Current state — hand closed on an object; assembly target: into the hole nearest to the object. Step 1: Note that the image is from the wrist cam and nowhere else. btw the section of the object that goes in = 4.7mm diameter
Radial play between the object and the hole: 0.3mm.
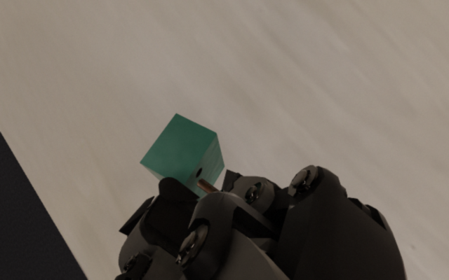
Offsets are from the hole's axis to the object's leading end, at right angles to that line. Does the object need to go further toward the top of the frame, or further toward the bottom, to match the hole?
Further toward the top

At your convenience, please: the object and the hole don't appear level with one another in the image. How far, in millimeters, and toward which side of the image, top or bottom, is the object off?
Toward the bottom, 4.1 mm

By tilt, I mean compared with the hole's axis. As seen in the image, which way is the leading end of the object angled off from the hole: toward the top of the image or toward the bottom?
top
